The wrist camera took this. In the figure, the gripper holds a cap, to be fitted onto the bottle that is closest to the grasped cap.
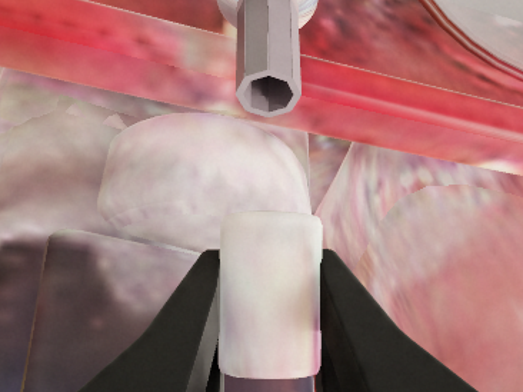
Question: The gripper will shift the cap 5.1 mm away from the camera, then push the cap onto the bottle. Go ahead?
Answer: No. Swing the cap's rear end 27° toward the camera, pivoting on its leading end. Then make that move, and push it straight on.
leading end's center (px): x=271, y=216
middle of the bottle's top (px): x=268, y=94
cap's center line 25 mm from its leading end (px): x=269, y=368
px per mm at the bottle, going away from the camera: 3.7
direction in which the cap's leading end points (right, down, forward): [0.01, -1.00, 0.03]
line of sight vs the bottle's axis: 46°
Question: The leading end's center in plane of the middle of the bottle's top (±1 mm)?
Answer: no
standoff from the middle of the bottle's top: 31.9 mm
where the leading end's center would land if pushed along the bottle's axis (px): x=269, y=75
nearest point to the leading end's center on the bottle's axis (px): x=270, y=233
